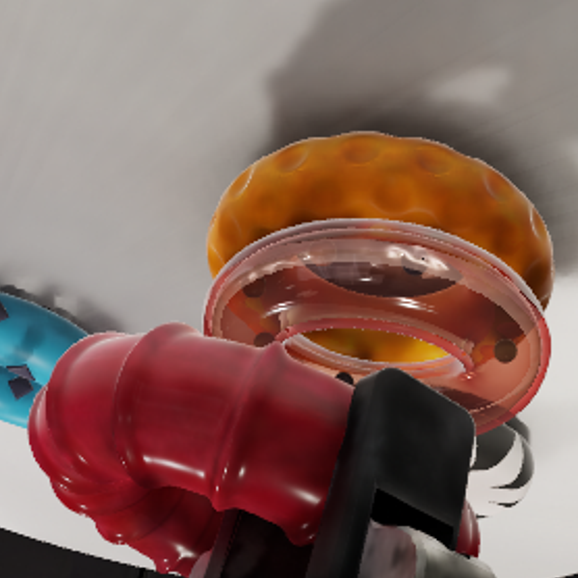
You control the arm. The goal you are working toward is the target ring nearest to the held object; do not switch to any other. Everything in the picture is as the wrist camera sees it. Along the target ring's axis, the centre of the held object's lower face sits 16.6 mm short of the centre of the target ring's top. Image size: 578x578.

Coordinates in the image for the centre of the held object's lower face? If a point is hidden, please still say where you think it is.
[271, 437]
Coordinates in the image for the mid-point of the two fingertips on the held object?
[358, 414]
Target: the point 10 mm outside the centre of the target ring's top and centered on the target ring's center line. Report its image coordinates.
[362, 430]
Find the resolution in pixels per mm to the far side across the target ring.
1.9
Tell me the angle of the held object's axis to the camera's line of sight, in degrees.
65°
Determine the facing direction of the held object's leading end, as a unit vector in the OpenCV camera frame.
[0.36, -0.73, 0.58]
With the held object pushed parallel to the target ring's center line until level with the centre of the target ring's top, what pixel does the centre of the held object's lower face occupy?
[285, 370]
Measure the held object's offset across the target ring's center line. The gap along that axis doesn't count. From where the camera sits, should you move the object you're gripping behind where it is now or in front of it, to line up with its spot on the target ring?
Behind
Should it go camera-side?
No.
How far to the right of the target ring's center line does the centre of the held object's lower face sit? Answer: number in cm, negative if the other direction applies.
-1.93
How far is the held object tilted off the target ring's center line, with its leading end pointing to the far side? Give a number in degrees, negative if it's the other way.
5
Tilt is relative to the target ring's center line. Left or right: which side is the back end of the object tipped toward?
Left
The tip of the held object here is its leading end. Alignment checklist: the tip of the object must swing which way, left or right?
left
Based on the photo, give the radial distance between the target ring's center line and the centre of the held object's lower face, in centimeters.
1.96 cm
